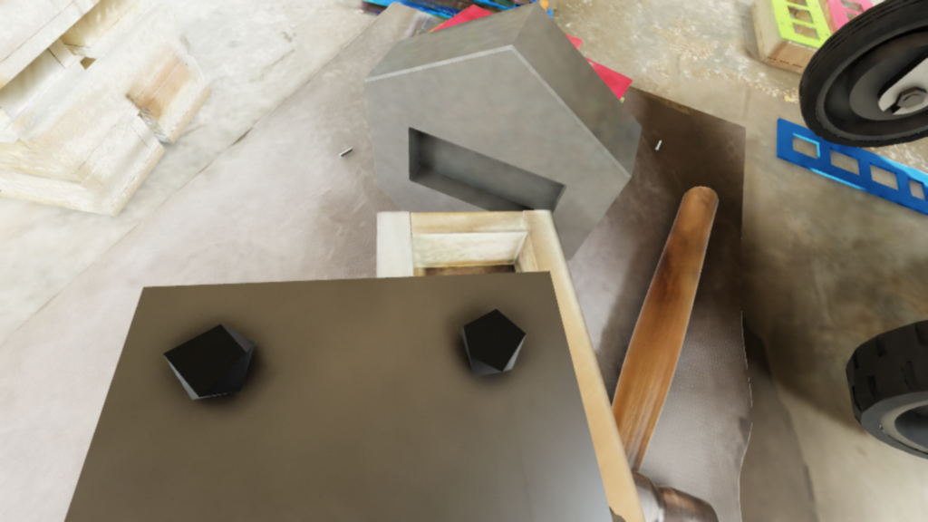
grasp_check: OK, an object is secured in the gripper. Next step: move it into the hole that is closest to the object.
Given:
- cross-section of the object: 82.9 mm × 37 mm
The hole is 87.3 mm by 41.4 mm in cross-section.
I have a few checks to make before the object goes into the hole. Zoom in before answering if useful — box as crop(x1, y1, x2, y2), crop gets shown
crop(300, 60, 650, 410)
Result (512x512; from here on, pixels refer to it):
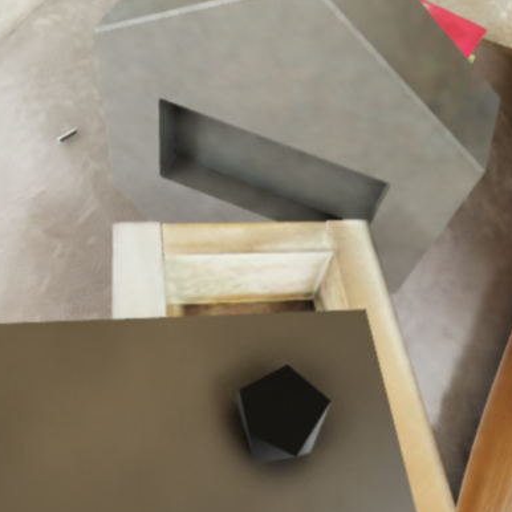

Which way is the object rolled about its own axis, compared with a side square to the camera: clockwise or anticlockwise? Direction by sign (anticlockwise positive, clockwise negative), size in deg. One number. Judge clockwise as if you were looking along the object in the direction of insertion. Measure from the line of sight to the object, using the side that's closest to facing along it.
-12

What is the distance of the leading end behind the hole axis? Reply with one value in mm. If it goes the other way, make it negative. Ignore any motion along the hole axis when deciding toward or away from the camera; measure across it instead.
-1.5

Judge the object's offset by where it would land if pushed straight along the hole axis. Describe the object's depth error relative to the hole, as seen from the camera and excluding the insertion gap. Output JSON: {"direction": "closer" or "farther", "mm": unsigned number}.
{"direction": "closer", "mm": 1.5}
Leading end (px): [238, 254]
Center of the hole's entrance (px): [263, 179]
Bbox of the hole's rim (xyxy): [158, 97, 391, 251]
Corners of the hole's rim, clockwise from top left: [158, 97], [391, 184], [355, 251], [159, 176]
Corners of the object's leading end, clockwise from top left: [112, 220], [368, 218], [338, 280], [119, 286]
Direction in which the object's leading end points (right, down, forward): [-0.12, -0.85, 0.52]
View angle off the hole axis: 49°
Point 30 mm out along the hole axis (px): [234, 238]
